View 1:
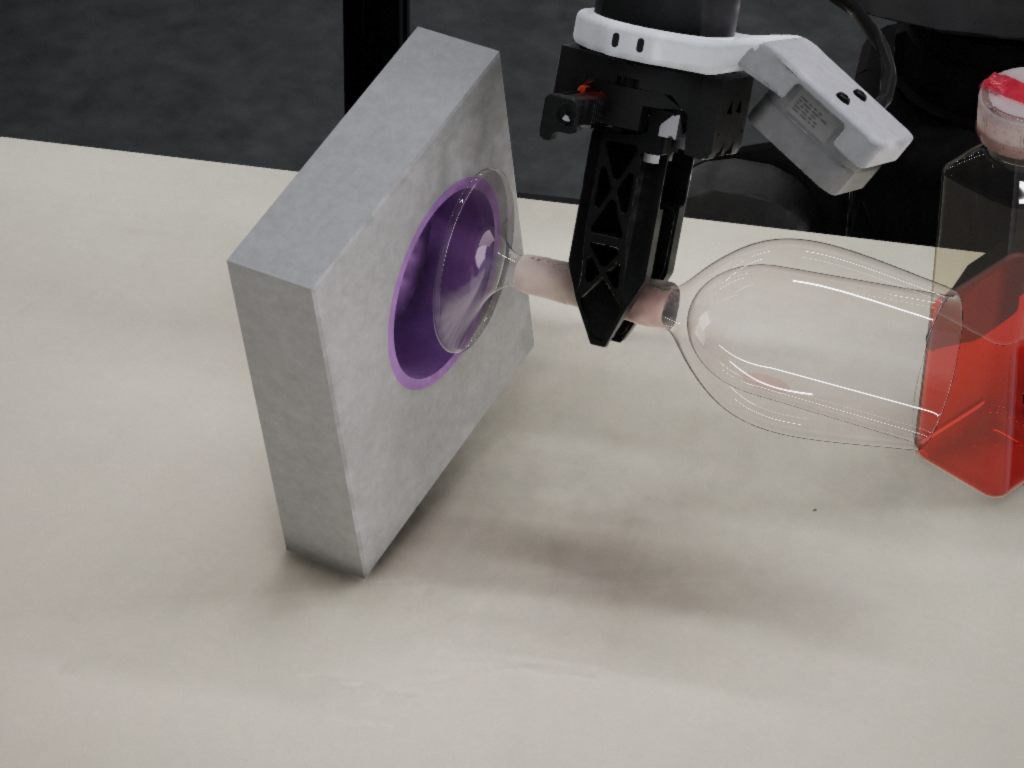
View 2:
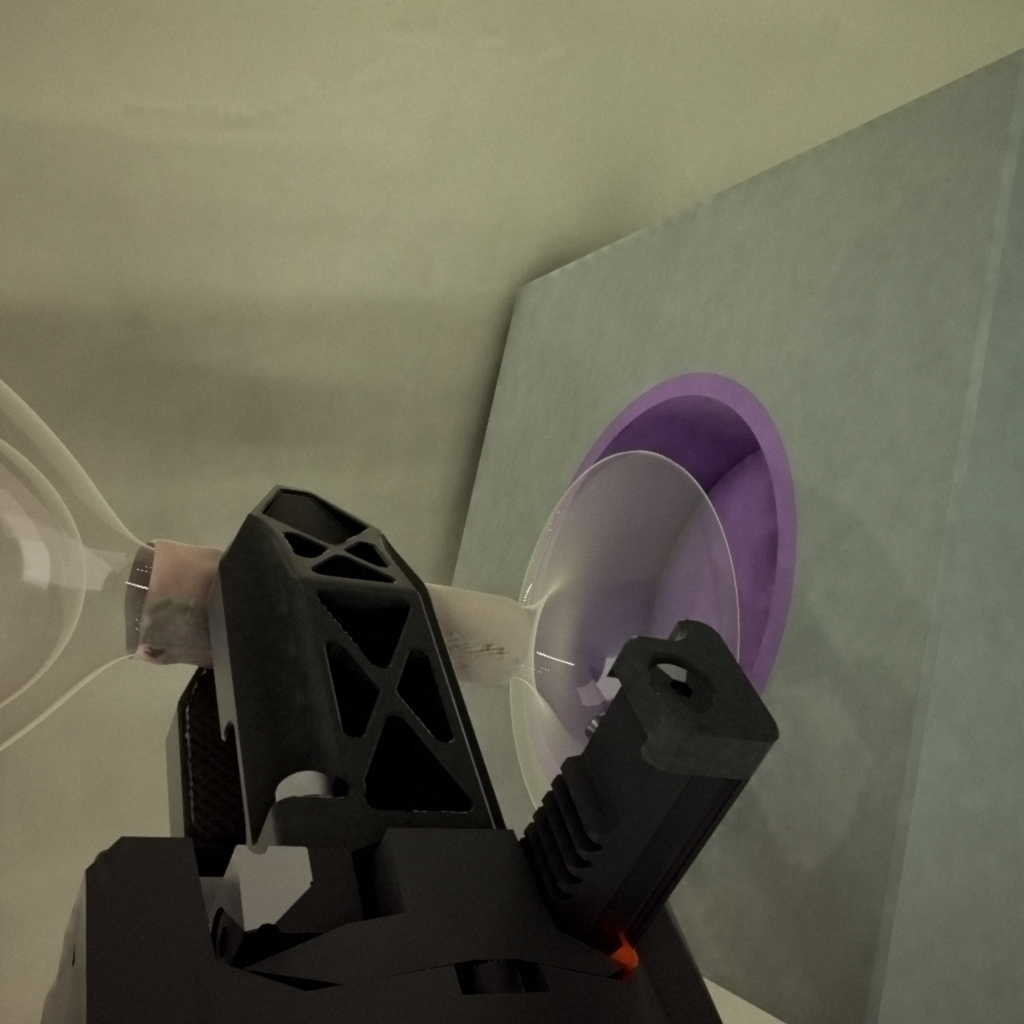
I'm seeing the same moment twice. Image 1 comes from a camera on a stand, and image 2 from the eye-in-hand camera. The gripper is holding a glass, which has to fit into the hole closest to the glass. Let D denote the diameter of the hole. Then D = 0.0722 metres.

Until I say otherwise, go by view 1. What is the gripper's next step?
Tilt the glass's rear end 5° toward the bottom of the picture and 4° nearer to the camera, pivoting on its leading end. Shift the glass 11.0 mm toward the bottom of the picture and 4.3 mm nearer to the camera. Then push it straight in.
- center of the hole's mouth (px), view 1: (445, 283)
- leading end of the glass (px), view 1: (471, 260)
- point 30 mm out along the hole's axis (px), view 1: (517, 308)
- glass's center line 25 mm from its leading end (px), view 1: (534, 275)
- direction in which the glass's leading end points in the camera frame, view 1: [-0.92, -0.23, 0.33]
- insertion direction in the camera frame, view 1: [-0.87, -0.30, 0.39]
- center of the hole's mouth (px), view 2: (638, 593)
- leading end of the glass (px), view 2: (613, 652)
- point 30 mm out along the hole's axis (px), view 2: (487, 552)
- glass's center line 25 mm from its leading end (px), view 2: (479, 638)
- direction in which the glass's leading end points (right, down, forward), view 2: [0.89, 0.15, 0.43]
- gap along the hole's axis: 4.8 mm
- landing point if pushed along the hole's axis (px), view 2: (636, 658)
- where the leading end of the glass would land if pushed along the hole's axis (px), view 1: (459, 256)
